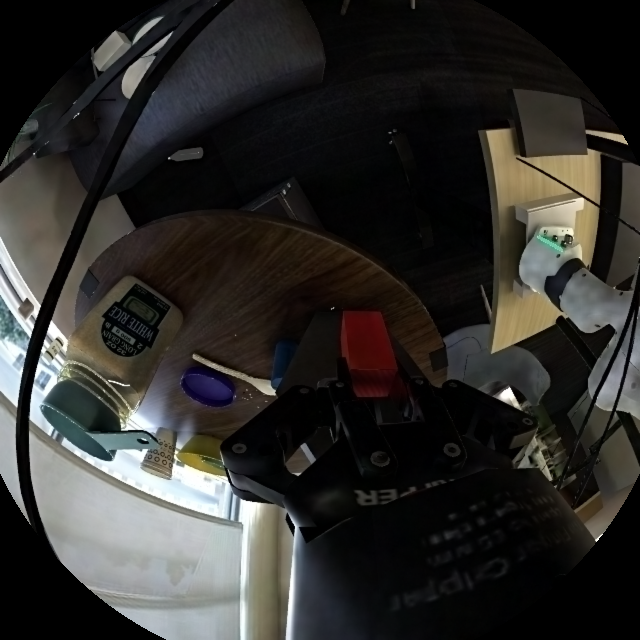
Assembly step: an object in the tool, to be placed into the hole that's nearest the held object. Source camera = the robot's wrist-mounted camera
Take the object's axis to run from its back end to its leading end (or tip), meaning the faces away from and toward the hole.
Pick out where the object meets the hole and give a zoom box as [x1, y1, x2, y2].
[270, 320, 430, 480]
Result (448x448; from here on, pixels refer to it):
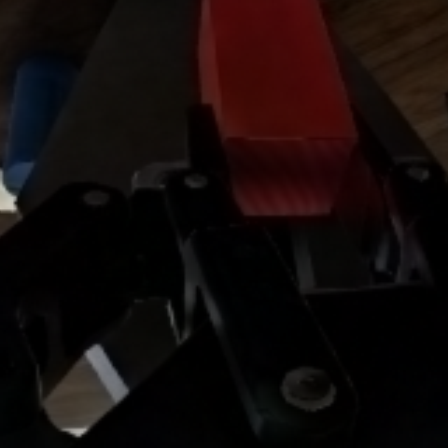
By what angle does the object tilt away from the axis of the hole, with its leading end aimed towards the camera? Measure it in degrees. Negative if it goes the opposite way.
+2
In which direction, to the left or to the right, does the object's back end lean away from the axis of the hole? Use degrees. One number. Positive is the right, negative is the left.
+1
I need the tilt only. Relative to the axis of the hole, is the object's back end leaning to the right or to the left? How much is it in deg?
Right, 1°
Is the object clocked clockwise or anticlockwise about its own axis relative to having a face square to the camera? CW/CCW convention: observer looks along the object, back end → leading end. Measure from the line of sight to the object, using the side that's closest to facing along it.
Anticlockwise
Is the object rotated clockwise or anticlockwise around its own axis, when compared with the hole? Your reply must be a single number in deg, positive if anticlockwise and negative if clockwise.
-1
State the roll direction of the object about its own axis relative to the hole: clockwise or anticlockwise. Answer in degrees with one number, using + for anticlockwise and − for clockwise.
-1
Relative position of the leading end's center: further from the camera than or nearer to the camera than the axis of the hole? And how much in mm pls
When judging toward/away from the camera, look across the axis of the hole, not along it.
Further, 5.5 mm
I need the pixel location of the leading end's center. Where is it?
(257, 126)
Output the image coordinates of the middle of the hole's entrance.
(245, 198)
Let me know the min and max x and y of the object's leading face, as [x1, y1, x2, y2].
[197, 51, 329, 217]
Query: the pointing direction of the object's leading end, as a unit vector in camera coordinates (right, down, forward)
[-0.02, 0.79, 0.61]
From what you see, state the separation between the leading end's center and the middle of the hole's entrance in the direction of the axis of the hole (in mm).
26.6 mm
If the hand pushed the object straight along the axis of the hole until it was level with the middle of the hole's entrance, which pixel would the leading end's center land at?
(247, 183)
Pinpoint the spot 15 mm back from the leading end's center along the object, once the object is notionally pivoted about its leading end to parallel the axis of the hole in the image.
(264, 87)
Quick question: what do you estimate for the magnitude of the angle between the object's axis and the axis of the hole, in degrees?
2°
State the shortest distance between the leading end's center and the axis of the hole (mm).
5.5 mm
